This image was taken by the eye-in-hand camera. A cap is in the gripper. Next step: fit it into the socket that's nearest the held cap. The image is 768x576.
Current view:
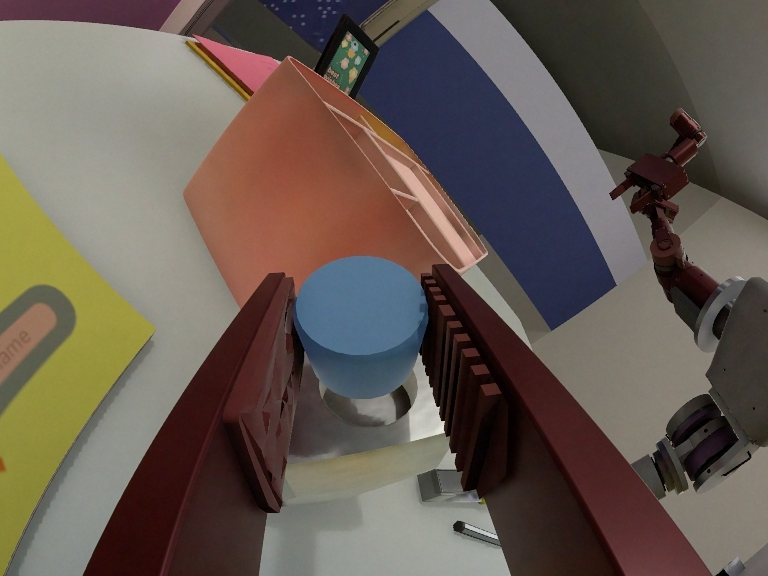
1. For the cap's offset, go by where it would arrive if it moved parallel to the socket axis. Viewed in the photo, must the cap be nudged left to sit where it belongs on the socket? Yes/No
No

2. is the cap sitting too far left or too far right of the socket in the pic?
too far left

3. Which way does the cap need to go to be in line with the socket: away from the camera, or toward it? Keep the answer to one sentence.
It needs to go away from the camera.

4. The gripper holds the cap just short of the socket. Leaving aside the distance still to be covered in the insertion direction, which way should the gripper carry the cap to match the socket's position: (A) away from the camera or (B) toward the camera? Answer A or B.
A

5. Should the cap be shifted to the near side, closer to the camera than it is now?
No

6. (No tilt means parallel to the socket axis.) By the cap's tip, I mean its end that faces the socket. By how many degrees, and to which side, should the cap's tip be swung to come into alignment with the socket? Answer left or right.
3 degrees, left

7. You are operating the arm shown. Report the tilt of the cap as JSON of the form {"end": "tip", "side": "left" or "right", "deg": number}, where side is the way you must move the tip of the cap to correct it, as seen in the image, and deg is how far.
{"end": "tip", "side": "left", "deg": 3}

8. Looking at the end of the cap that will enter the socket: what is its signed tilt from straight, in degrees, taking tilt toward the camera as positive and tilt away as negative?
-7°

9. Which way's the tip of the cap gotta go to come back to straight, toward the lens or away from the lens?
Toward

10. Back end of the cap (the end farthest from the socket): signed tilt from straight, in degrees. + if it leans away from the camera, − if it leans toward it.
-7°
